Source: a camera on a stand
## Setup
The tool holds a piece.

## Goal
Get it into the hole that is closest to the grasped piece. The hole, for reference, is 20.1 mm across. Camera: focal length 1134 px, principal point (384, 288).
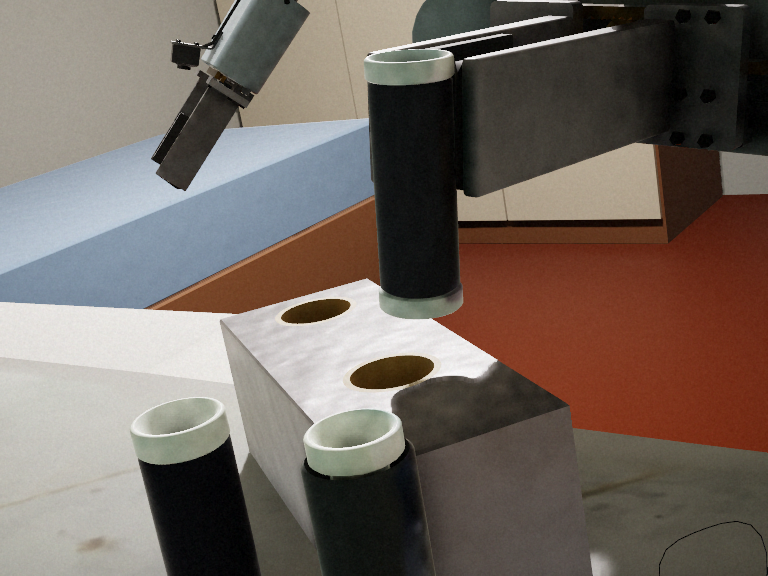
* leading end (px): (421, 304)
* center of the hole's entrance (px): (391, 371)
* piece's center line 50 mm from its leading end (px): (410, 89)
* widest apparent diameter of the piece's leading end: 84 px
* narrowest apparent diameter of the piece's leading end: 30 px
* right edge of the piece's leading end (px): (463, 301)
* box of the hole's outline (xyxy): [349, 355, 434, 389]
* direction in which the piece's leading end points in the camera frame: [0.06, 0.94, 0.34]
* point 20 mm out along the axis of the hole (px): (377, 291)
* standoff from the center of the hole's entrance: 0.0150 m
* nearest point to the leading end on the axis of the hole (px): (380, 312)
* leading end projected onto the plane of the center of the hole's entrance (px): (431, 364)
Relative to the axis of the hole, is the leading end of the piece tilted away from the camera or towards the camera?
away
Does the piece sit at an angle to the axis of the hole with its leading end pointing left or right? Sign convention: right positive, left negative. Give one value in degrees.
-6
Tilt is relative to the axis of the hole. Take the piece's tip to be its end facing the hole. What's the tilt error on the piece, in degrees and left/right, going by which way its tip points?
6° left
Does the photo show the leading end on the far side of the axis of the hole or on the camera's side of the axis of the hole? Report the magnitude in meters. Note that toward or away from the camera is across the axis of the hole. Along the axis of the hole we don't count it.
far side, 0.0002 m
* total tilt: 7°
